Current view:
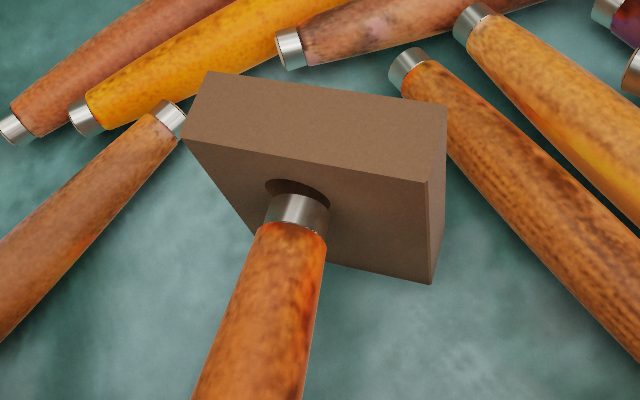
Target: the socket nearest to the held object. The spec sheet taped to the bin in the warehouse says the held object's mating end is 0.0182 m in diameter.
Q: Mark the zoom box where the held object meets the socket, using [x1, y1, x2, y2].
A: [190, 60, 530, 400]
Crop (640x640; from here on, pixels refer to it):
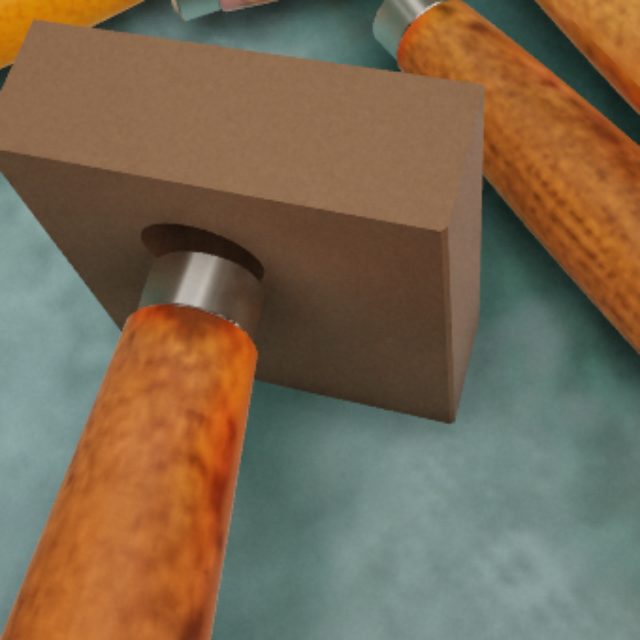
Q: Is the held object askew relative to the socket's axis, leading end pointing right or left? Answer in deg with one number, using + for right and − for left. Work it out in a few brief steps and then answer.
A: Leading end at [209, 274]
50 mm back along its center line: [116, 608]
If it were straight, that would be at [94, 609]
The difference has a component of 19.7 px right
At about 7.72 px/mm, that's 19.7 / 7.72 = 2.6 mm
Its back end leans asin(2.6 / 50) = 3° that way, so its leading end points left
Answer: -3
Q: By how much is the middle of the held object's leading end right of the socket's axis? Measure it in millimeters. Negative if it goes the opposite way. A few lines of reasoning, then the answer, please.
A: Leading end at [209, 274], socket at [202, 255]
Gap along the axis ≈ 2.8 mm
Pushed straight in, it lands at [215, 258]
Its miss has a component of 13.3 px right
Scale that way ≈ 6.64 px/mm
Offset = 13.3 / 6.64 = 2.0 mm
Answer: 2.0
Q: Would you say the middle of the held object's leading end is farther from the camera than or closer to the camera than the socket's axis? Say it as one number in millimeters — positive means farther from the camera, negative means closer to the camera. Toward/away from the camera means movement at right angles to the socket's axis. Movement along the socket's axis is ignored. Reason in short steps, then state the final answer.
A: Leading end at [209, 274], socket at [202, 255]
Gap along the axis ≈ 2.8 mm
Pushed straight in, it lands at [215, 258]
Its miss has a component of 1.5 px closer to the camera
Scale that way ≈ 2.41 px/mm
Offset = 1.5 / 2.41 = 0.6 mm
Answer: -0.6
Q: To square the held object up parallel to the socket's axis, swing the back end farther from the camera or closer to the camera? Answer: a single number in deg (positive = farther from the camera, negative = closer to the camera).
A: 8
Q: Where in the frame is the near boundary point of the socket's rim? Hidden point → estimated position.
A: [210, 231]
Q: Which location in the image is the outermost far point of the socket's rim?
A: [195, 276]
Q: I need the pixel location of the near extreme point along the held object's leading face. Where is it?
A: [219, 247]
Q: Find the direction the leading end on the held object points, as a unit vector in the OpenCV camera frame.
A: [0.22, -0.84, 0.50]
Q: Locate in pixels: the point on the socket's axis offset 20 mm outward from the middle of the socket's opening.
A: [159, 377]
